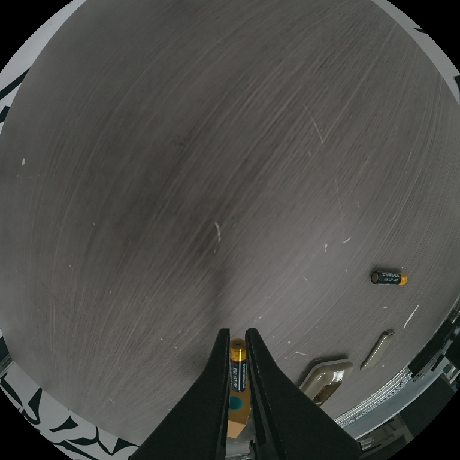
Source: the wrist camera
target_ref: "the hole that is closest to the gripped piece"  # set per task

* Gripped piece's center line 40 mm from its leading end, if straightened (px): (250, 353)
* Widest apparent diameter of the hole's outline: 16 px
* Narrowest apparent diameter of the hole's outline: 12 px
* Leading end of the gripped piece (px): (238, 387)

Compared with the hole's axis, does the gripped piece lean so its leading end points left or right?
Right

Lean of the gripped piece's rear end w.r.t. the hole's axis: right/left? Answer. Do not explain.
Left
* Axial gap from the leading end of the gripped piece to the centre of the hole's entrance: 27.5 mm
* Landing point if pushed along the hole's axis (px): (232, 403)
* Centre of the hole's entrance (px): (233, 402)

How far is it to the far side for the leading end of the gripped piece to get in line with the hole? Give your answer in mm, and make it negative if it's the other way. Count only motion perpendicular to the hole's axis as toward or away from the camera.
0.4
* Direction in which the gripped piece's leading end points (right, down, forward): [0.03, 0.99, 0.10]
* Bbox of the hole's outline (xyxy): [225, 396, 241, 409]
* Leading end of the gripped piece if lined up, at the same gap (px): (239, 387)
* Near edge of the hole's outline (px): (231, 408)
